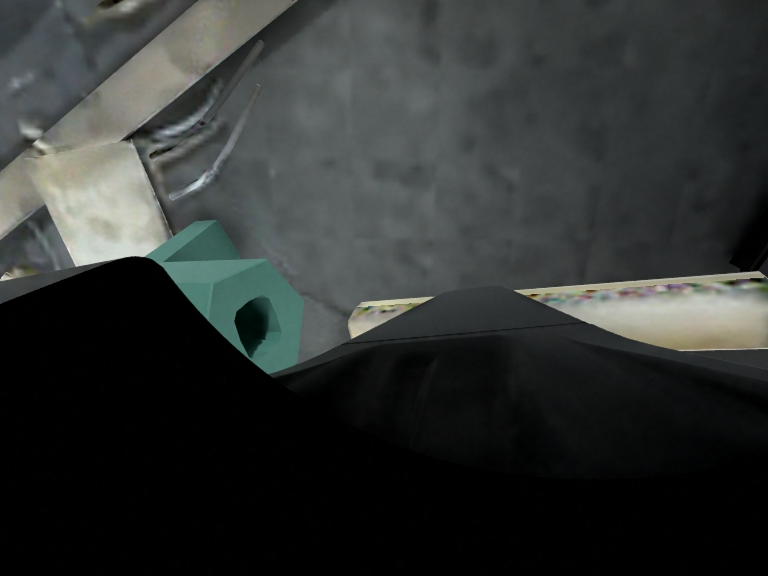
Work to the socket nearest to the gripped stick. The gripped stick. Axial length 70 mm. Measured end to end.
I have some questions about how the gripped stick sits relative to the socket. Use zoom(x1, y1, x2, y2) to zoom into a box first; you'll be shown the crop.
zoom(190, 230, 420, 460)
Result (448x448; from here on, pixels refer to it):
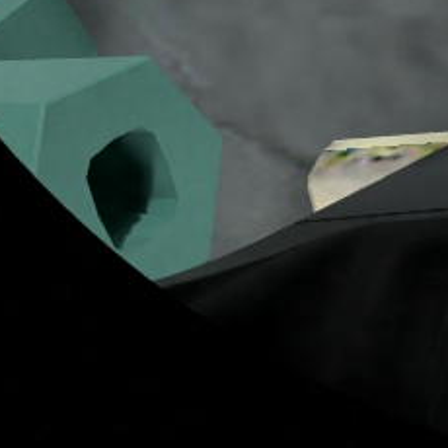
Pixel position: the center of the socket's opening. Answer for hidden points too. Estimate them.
(134, 189)
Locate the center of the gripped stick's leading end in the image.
(325, 195)
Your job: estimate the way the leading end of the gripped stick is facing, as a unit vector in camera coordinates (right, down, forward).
[-0.91, 0.08, 0.41]
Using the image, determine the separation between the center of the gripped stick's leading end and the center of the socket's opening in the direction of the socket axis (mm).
21.3 mm
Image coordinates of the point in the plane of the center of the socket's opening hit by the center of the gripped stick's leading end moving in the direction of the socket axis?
(185, 184)
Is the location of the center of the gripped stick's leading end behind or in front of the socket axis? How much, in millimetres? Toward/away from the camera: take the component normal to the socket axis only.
Behind, 7.7 mm
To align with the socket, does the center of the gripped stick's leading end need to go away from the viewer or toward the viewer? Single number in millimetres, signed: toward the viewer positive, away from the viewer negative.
7.7
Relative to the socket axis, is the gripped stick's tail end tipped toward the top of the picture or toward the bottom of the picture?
Up
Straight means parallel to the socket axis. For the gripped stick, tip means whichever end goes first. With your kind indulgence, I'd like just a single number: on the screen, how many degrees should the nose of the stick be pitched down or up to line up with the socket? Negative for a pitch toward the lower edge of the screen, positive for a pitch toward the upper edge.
+6°
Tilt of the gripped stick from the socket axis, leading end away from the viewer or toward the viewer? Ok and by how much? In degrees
Toward, 9°
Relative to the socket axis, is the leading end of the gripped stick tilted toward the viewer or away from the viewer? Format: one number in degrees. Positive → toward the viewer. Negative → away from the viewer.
9
